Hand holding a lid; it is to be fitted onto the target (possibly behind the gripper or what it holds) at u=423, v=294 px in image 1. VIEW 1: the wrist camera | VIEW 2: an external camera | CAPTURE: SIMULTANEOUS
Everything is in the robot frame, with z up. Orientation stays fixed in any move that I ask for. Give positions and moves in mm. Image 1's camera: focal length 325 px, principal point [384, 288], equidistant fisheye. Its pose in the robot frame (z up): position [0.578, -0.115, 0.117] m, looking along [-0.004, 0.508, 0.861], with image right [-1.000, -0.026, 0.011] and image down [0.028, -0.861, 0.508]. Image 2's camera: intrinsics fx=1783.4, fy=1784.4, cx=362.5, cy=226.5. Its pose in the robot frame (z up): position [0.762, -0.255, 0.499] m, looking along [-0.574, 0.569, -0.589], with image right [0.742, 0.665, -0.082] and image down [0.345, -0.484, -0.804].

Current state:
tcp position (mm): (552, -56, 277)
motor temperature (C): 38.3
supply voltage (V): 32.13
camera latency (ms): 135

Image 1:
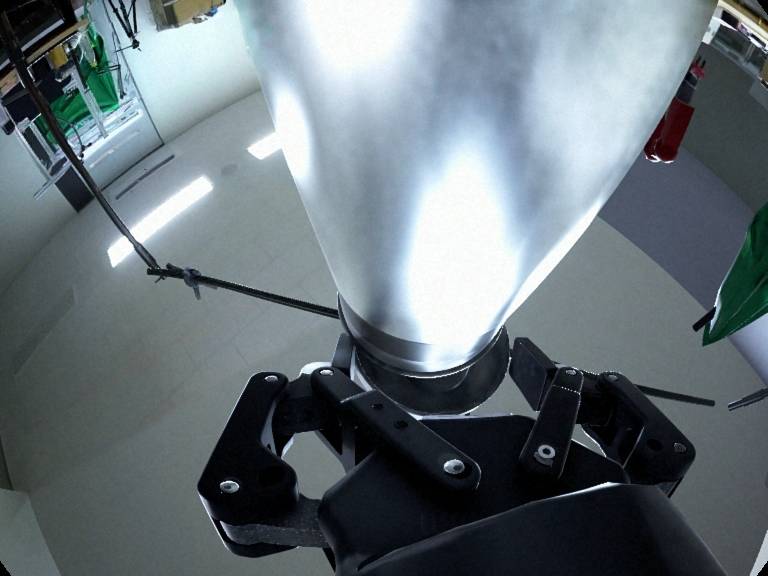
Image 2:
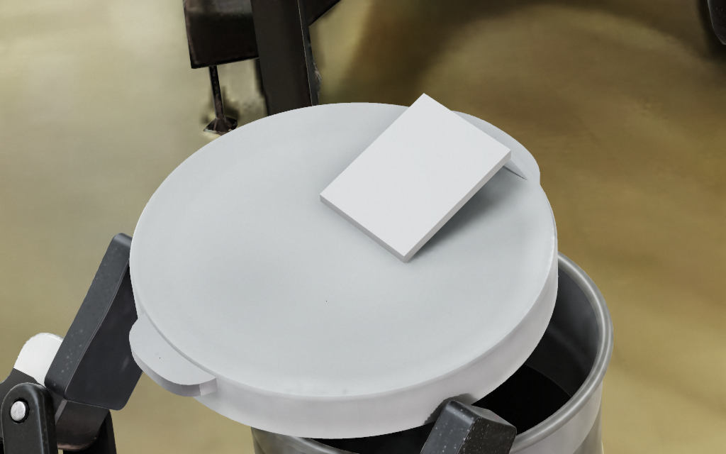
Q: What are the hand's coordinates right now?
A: (552, -56, 277)

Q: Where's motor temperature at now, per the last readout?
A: 38.3 C
